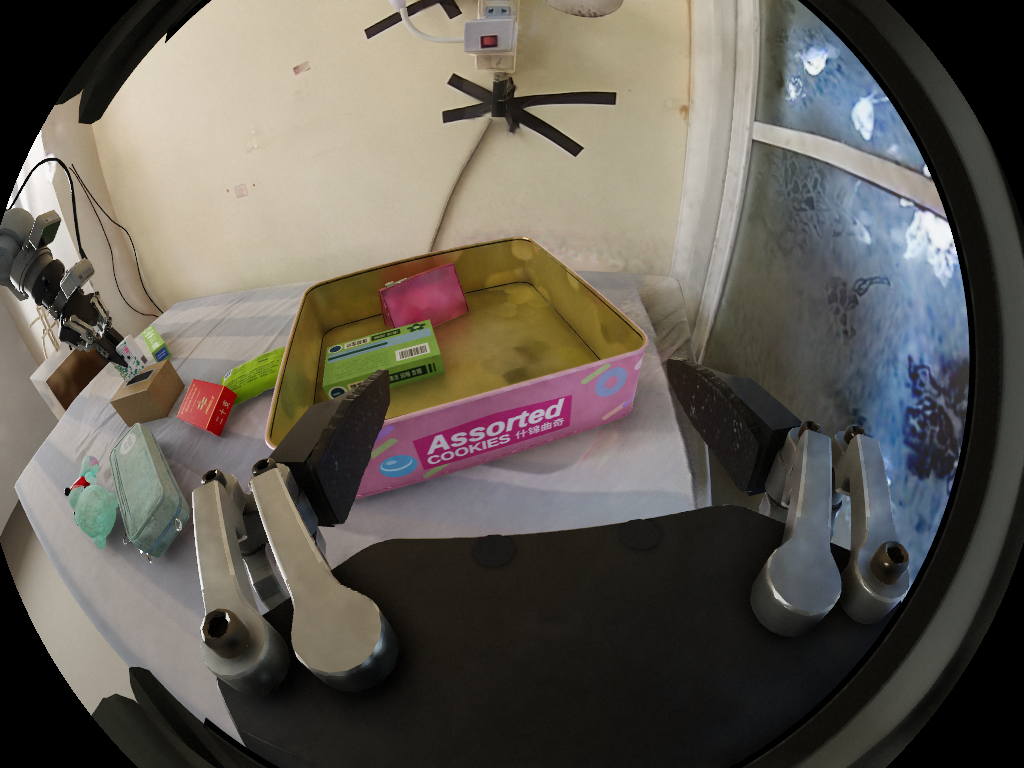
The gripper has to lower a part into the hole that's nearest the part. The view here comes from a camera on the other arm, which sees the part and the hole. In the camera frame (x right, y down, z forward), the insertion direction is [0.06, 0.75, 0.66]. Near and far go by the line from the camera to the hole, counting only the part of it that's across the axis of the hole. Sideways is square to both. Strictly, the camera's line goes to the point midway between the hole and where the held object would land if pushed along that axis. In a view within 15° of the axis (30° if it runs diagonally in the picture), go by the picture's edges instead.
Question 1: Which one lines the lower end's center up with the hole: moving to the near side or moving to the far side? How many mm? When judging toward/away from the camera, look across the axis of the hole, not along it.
Unclear from this view: probably between 2.0 mm to the near side and 19.0 mm to the far side. A closer look or another angle would help.
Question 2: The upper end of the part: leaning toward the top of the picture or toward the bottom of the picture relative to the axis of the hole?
down
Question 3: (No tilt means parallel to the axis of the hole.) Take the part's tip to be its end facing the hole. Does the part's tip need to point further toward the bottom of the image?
Yes
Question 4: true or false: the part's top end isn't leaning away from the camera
false
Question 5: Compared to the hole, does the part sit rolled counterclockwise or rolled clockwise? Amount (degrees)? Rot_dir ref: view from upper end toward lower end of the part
counterclockwise, 5°
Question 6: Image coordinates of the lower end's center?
[138, 372]
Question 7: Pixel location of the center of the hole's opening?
[139, 377]
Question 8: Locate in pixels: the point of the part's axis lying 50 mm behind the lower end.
[118, 345]
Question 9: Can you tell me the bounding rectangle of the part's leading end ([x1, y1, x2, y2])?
[126, 361, 150, 383]
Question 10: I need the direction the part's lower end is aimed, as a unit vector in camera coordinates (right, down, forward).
[0.24, 0.71, 0.66]
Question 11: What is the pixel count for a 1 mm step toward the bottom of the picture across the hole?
0.6
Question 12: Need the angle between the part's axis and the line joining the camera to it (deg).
83°
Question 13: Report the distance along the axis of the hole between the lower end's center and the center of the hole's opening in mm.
8.1 mm
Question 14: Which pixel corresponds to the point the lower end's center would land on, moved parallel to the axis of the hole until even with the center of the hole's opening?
[140, 377]
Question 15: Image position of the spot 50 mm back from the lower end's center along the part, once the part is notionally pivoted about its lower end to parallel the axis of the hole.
[120, 344]
